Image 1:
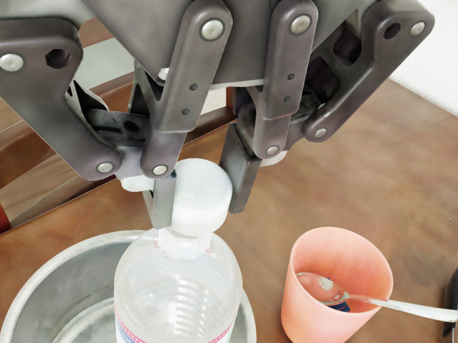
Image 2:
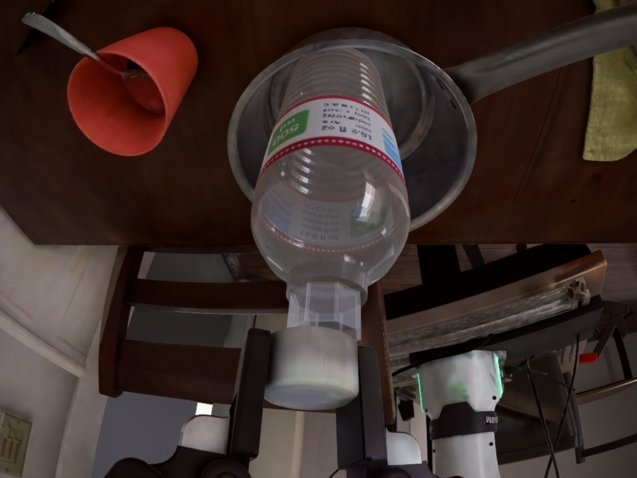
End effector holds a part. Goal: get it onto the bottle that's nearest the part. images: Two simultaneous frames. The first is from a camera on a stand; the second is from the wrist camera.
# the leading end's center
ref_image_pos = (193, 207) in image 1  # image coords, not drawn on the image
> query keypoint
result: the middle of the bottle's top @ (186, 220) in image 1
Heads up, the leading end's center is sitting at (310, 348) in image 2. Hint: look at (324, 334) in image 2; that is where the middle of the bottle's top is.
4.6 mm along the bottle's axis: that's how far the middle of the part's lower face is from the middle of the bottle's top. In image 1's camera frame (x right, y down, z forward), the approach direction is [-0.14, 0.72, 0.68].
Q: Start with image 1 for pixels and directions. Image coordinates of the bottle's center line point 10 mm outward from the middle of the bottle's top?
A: (188, 204)
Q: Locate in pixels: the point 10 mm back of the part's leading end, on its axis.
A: (196, 193)
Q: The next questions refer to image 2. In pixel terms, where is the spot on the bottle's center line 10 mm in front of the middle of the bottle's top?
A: (323, 364)
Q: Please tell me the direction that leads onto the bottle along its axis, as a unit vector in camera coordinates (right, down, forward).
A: [0.06, -0.77, 0.63]
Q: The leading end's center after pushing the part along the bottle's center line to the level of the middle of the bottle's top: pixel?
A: (311, 335)
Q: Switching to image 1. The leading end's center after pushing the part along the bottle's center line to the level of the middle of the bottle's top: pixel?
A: (192, 214)
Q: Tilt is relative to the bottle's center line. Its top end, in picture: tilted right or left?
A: right
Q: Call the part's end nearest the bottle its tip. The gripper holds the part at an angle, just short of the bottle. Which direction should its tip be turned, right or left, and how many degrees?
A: Right, 2 degrees
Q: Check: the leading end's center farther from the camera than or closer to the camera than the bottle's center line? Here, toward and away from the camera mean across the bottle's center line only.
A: Farther
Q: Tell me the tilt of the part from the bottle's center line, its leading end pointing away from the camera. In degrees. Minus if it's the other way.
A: +6
